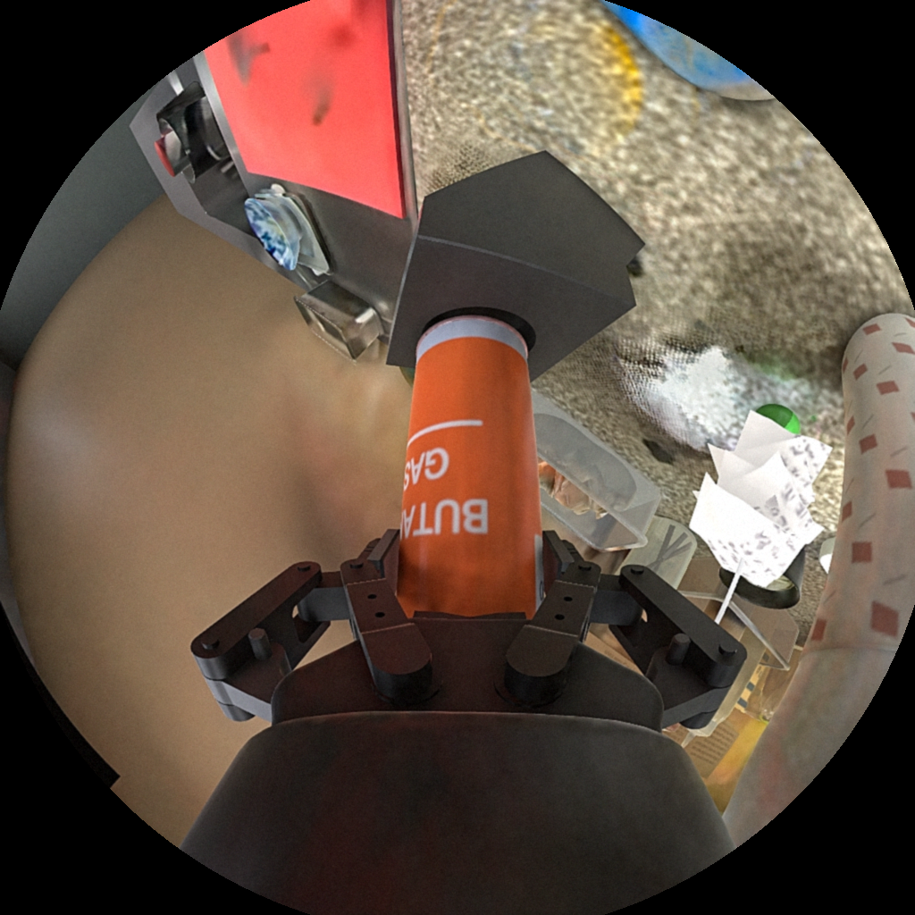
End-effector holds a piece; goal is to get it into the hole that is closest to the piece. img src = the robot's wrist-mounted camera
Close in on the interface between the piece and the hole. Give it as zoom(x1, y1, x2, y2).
zoom(280, 140, 820, 680)
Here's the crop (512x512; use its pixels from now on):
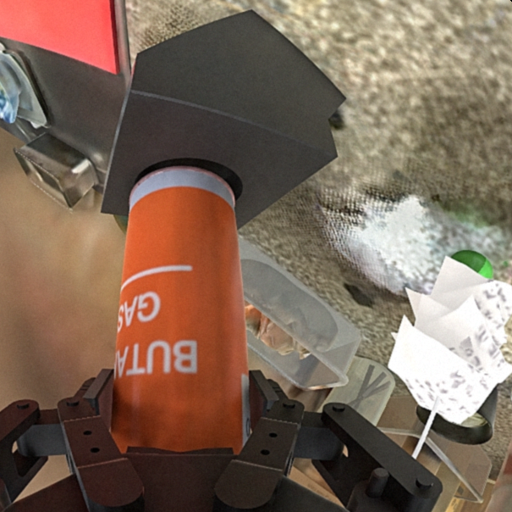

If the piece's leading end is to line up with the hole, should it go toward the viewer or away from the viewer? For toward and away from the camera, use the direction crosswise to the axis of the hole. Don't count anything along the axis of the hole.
toward

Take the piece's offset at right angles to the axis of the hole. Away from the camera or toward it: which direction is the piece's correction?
Toward the camera.

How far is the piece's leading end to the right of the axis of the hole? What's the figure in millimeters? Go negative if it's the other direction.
-4

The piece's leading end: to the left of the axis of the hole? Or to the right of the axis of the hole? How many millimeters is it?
left, 4 mm

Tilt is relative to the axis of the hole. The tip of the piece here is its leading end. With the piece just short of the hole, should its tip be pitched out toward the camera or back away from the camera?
Out toward the camera

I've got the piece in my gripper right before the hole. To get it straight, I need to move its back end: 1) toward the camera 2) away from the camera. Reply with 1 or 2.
2

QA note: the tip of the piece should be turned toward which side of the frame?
Right

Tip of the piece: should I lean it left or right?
Right.
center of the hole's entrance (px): (188, 189)
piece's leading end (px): (181, 203)
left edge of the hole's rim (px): (134, 188)
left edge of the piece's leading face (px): (129, 204)
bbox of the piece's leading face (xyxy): [129, 164, 234, 234]
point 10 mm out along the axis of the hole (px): (188, 203)
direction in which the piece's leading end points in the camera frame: [0.02, -0.91, 0.41]
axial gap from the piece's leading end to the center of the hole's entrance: 8 mm
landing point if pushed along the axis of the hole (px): (182, 193)
